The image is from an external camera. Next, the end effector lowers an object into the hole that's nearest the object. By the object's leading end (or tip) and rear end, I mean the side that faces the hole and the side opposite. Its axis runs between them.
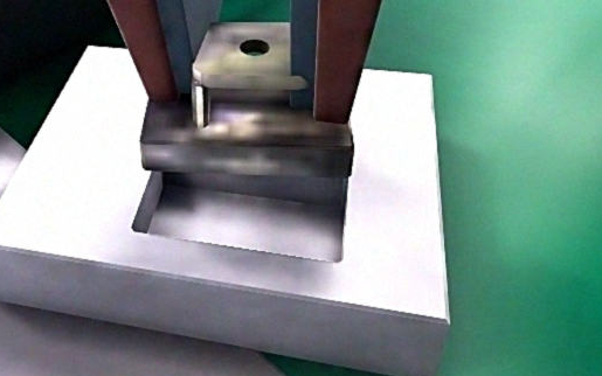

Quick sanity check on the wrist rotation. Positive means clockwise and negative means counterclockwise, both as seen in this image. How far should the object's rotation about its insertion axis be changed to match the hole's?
7.8°

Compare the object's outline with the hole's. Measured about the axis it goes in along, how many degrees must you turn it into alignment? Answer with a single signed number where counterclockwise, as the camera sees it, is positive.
-7.8 degrees

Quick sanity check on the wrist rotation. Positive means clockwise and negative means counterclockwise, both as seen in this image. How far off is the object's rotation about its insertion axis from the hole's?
-7.8°

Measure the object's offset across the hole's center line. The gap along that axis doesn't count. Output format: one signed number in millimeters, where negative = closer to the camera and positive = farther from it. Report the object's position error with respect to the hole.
2

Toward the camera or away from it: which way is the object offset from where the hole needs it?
Away

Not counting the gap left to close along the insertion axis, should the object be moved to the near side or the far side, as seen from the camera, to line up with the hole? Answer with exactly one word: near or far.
near
